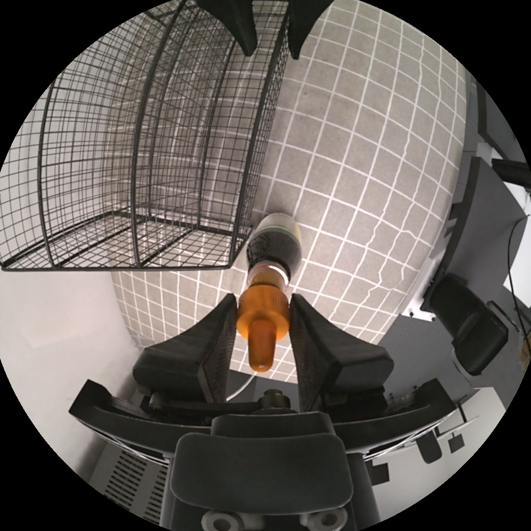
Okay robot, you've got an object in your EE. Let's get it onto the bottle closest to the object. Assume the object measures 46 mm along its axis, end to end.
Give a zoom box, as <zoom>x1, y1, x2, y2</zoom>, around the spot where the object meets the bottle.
<zoom>210, 250, 340, 380</zoom>
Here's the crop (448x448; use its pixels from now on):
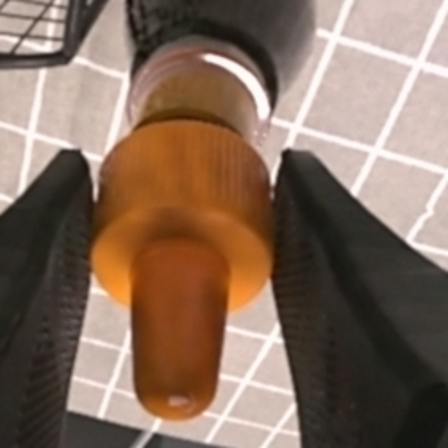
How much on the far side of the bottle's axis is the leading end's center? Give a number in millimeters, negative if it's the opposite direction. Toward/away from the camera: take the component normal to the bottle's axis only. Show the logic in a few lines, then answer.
Leading end at (184, 189), bottle at (187, 163)
Gap along the axis ≈ 8.2 mm
Pushed straight on, it lands at (190, 163)
Its miss has a component of 1.0 px closer to the camera
Scale that way ≈ 4.18 px/mm
Offset = 1.0 / 4.18 = 0.2 mm
So: -0.2
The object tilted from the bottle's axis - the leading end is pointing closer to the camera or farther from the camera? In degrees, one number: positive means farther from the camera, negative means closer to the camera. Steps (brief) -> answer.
Leading end at (184, 189)
30 mm back along its center line: (177, 321)
If it were straight, that would be at (157, 311)
The difference has a component of 6.8 px farther from the camera
At about 4.28 px/mm, that's 6.8 / 4.28 = 1.6 mm
Its rear end leans asin(1.6 / 30) = 3° that way, so its leading end points closer to the camera
So: -3
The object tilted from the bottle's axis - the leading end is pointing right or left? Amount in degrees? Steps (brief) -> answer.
Leading end at (184, 189)
30 mm back along its center line: (177, 321)
If it were straight, that would be at (157, 311)
The difference has a component of 21.5 px right
At about 6.78 px/mm, that's 21.5 / 6.78 = 3.2 mm
Its rear end leans asin(3.2 / 30) = 6° that way, so its leading end points left
So: Left, 6°
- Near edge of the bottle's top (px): (198, 108)
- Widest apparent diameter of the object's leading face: 174 px
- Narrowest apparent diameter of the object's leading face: 129 px
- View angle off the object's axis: 42°
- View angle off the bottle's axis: 36°
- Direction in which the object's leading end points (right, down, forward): [0.03, -0.51, 0.86]
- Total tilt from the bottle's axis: 7°
